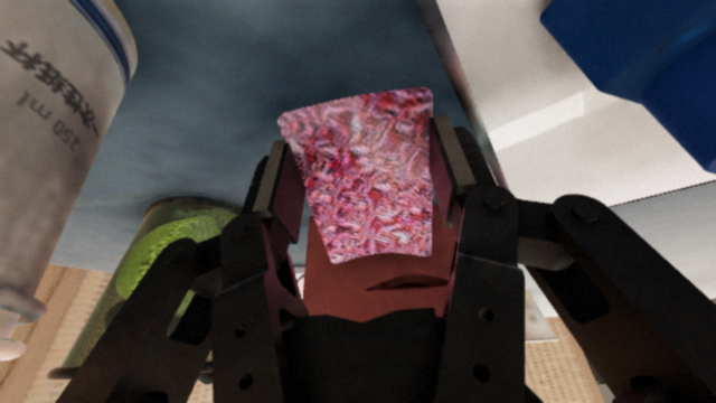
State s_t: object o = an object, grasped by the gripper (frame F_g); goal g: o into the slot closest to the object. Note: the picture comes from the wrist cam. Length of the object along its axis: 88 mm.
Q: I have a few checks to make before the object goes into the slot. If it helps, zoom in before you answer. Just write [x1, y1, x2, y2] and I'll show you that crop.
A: [240, 70, 540, 370]
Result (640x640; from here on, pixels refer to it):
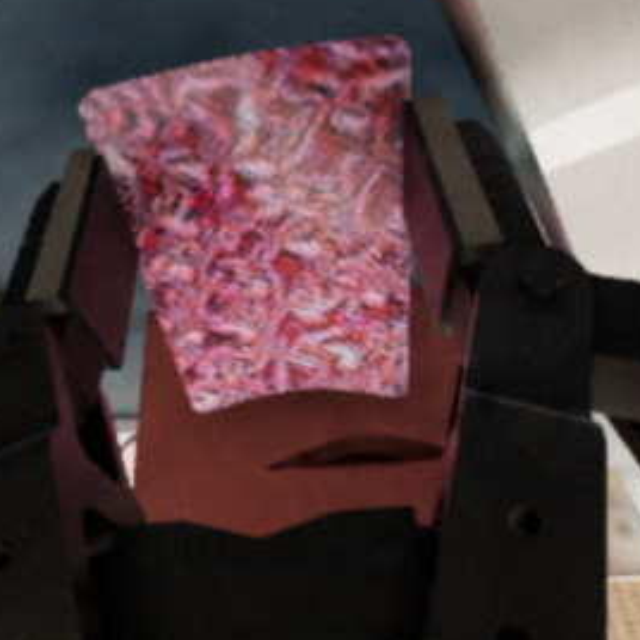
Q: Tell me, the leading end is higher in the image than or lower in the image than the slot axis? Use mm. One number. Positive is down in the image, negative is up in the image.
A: -7.4
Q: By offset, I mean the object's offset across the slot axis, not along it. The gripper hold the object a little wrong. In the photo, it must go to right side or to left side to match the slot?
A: Right side
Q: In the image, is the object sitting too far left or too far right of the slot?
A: Left
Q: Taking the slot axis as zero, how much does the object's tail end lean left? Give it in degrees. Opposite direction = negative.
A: 3
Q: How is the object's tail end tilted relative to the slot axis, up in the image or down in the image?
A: up
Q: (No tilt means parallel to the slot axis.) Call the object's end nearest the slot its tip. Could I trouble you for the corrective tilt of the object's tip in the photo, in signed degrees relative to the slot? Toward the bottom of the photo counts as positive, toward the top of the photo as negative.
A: -20°
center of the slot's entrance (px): (363, 449)
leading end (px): (299, 397)
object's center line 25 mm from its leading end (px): (286, 330)
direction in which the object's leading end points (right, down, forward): [0.17, 0.77, 0.61]
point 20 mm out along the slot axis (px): (366, 430)
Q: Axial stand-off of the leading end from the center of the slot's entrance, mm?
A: Unclear from nearly end-on: about 19 to 38 mm. A look from the side would help.
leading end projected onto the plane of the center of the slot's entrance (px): (304, 426)
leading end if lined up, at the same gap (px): (367, 422)
